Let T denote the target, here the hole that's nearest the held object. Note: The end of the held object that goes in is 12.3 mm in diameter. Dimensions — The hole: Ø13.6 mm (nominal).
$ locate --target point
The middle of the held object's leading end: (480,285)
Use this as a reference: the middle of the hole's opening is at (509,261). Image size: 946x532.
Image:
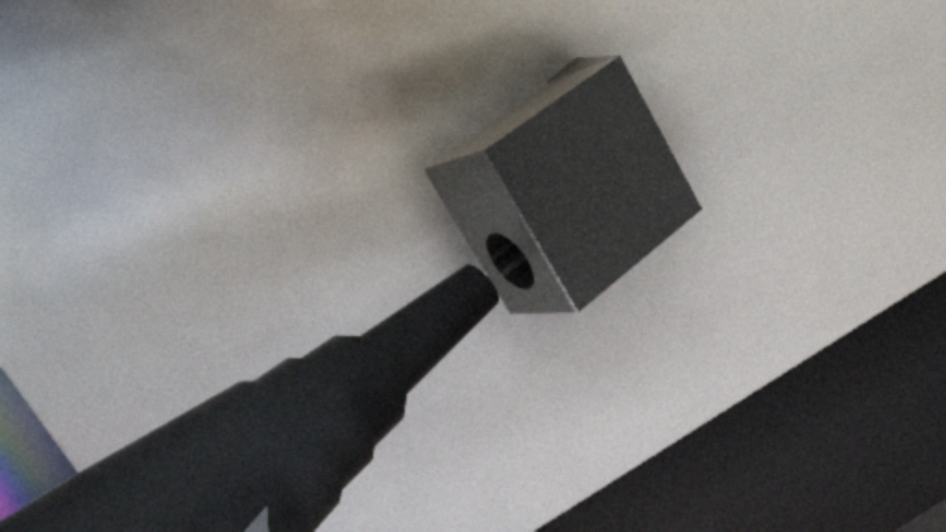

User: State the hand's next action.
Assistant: Shift the held object 1.8 mm away from the viewer. Then slide it straight in.
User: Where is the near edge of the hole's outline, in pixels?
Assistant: (522,251)
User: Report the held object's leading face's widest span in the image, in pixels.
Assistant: 52 px
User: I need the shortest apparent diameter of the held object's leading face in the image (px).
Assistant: 21 px
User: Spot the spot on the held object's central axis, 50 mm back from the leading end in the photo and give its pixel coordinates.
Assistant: (280,447)
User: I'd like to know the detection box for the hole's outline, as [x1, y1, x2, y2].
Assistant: [486, 233, 533, 289]
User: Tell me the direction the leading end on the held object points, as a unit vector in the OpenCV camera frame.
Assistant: [0.71, -0.56, 0.42]
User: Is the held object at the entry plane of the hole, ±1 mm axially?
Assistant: No
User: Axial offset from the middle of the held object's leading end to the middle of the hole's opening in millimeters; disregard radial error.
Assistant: 9.1 mm
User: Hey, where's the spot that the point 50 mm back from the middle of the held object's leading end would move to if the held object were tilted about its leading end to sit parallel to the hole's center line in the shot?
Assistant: (276,442)
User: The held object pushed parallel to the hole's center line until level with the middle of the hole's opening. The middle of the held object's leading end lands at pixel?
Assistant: (513,259)
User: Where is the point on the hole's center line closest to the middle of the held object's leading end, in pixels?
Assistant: (477,286)
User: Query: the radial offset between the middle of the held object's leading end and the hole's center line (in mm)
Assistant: 1.8 mm
